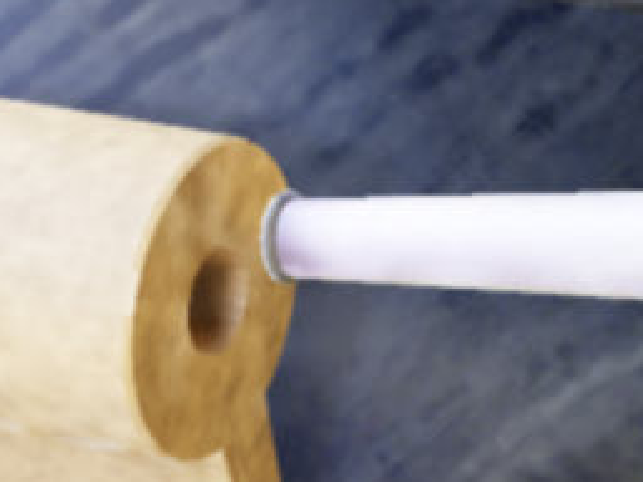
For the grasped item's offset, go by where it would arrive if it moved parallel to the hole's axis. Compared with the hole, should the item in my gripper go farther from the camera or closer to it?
It should go farther from the camera.

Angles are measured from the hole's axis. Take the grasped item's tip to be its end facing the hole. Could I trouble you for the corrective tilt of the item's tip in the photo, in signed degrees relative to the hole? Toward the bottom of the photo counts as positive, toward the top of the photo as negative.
-7.5°

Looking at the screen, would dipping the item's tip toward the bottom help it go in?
No

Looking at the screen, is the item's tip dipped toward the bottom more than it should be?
Yes

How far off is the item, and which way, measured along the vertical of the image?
4.9 mm toward the top

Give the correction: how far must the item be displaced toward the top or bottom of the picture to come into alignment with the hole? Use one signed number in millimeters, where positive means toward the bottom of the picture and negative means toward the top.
+4.9 mm
